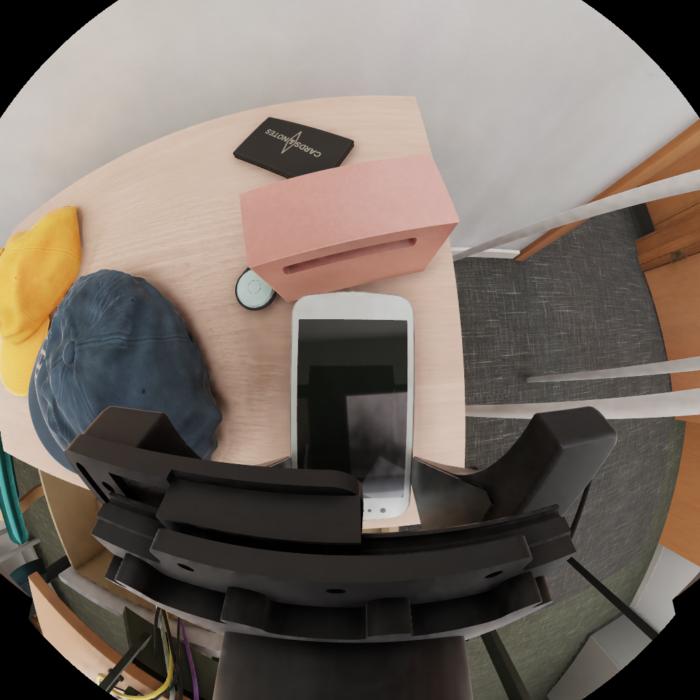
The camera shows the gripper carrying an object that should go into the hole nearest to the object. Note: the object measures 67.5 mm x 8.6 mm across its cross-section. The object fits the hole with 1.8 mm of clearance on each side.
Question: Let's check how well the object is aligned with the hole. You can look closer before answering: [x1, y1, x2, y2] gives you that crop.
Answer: [170, 230, 510, 570]
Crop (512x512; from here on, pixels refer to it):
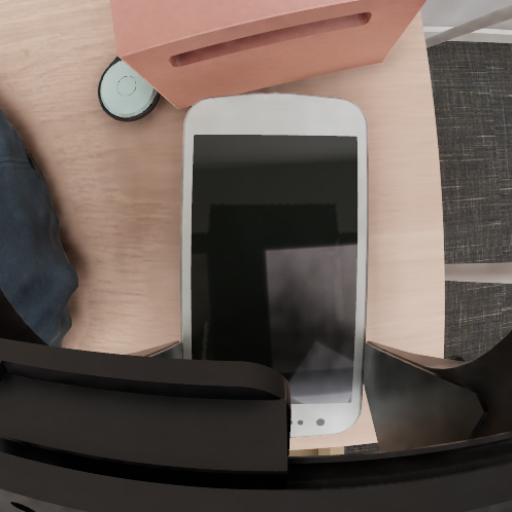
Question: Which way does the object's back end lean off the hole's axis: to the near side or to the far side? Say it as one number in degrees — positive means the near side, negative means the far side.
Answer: 3
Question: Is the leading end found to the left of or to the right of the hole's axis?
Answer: Left
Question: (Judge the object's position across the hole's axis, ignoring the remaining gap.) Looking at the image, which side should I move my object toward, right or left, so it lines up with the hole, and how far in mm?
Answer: Right, 3 mm
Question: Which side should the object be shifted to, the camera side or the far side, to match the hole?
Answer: The camera side, 17 mm.
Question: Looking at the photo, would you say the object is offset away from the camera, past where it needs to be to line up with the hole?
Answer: Yes
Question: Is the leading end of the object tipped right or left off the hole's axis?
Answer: Right
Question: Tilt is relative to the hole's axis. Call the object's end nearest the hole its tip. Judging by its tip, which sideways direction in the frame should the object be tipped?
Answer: Left
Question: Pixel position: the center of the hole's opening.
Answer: [271, 37]
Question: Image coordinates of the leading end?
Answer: [276, 93]
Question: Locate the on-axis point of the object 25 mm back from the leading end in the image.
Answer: [275, 159]
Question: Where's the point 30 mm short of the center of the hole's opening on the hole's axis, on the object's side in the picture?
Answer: [292, 121]
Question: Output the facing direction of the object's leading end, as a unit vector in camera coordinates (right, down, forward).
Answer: [0.01, -1.00, 0.09]
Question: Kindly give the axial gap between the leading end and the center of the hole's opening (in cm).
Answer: 1.5 cm
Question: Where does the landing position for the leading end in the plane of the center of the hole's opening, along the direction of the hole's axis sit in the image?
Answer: [266, 55]
